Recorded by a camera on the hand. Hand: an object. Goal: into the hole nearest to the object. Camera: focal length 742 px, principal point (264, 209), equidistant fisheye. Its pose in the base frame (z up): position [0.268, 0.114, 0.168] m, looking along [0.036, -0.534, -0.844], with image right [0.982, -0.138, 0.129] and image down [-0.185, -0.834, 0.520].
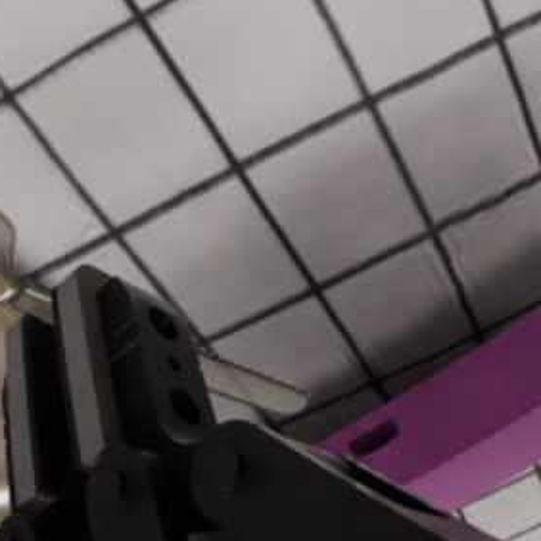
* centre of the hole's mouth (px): (374, 439)
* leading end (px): (301, 407)
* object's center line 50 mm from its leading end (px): (159, 353)
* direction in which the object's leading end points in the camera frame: [0.60, 0.41, 0.69]
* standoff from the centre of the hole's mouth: 22.9 mm
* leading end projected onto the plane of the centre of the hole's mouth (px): (342, 428)
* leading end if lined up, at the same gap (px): (335, 420)
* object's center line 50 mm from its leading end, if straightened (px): (178, 342)

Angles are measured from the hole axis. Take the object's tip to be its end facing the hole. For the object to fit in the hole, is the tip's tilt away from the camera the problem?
No

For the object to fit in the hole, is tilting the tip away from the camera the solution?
Yes

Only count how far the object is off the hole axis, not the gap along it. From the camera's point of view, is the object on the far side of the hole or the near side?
The far side

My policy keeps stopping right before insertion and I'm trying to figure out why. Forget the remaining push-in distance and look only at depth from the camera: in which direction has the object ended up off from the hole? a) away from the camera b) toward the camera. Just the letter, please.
a

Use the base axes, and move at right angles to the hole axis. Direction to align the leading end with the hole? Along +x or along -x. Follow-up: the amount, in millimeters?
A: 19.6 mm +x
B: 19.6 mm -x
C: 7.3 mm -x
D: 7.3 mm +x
D

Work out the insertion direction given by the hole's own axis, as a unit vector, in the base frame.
[0.45, -0.84, -0.30]

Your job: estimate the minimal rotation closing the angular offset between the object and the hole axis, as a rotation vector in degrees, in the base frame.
[0, 2, -5]
